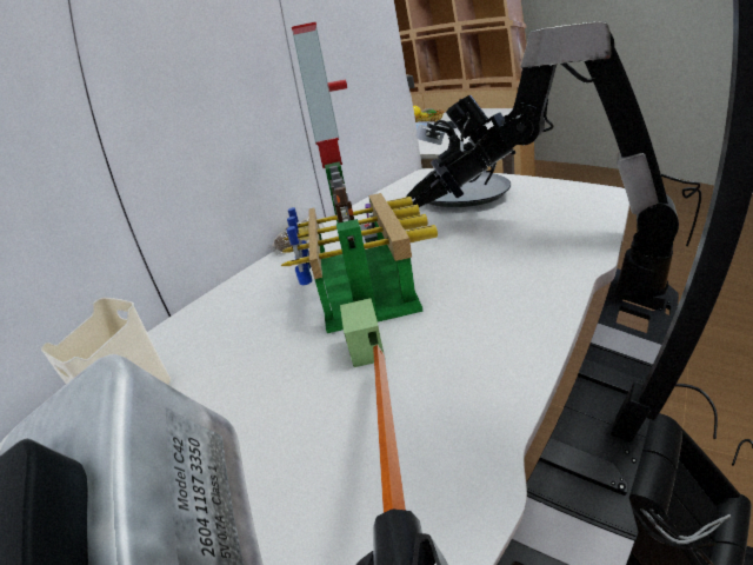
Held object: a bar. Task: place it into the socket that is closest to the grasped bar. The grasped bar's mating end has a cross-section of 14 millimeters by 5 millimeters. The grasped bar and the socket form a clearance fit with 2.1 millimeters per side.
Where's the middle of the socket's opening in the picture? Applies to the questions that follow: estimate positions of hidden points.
[373, 338]
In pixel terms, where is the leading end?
[378, 347]
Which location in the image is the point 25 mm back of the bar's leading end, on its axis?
[379, 355]
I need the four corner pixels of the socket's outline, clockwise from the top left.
[367, 332], [375, 330], [378, 343], [370, 345]
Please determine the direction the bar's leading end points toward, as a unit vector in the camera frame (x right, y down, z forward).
[-0.03, -0.16, 0.99]
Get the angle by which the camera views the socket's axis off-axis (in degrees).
38°
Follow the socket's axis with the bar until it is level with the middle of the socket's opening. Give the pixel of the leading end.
[376, 339]
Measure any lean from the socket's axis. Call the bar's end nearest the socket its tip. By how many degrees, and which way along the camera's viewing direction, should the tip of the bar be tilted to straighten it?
21° toward the camera
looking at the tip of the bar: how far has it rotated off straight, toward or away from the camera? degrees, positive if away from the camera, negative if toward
+21°
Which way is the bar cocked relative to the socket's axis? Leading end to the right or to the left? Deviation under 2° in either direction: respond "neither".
right
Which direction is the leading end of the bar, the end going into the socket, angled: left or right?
right
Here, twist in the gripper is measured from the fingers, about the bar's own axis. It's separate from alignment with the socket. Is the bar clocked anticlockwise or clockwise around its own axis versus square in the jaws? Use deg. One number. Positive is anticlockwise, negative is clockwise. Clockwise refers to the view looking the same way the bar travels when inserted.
3
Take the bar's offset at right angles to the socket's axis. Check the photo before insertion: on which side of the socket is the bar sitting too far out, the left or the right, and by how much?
The right, 3 mm
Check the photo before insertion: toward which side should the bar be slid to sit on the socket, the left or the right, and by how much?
The left, 3 mm
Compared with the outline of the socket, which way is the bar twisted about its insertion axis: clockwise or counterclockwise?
It's twisted counterclockwise.
